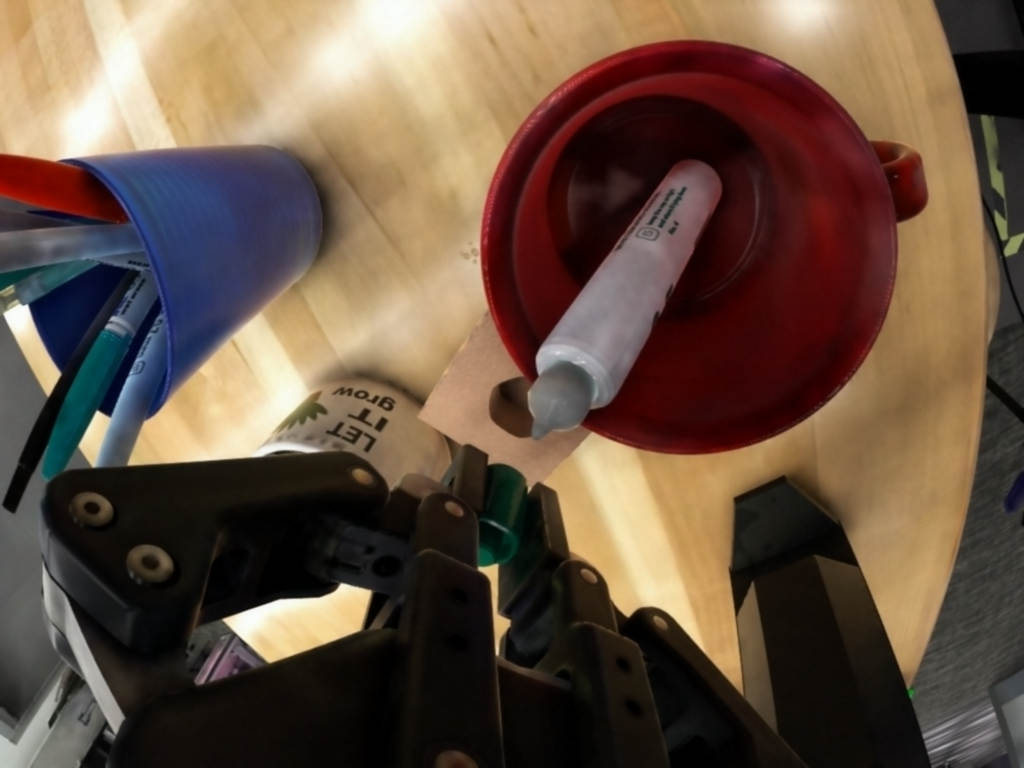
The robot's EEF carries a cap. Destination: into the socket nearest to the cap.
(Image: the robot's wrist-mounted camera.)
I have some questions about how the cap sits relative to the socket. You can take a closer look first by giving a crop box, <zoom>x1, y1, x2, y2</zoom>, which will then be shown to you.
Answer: <zoom>340, 310, 660, 630</zoom>
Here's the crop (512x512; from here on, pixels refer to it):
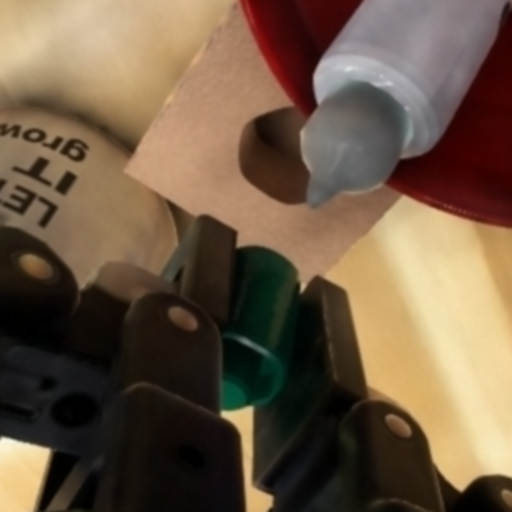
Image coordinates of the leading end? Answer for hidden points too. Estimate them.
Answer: (258, 278)
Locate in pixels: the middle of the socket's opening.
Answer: (292, 157)
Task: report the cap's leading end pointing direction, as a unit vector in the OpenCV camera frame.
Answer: [0.18, -0.49, 0.85]
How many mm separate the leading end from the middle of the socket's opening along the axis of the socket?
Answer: 29.0 mm
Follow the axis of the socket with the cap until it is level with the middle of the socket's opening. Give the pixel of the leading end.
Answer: (284, 187)
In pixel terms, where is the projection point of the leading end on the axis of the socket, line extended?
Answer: (266, 246)
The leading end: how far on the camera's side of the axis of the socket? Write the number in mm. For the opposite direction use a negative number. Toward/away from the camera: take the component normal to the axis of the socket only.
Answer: -7.7
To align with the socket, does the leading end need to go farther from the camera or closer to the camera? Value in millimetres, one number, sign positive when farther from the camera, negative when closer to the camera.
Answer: -7.7
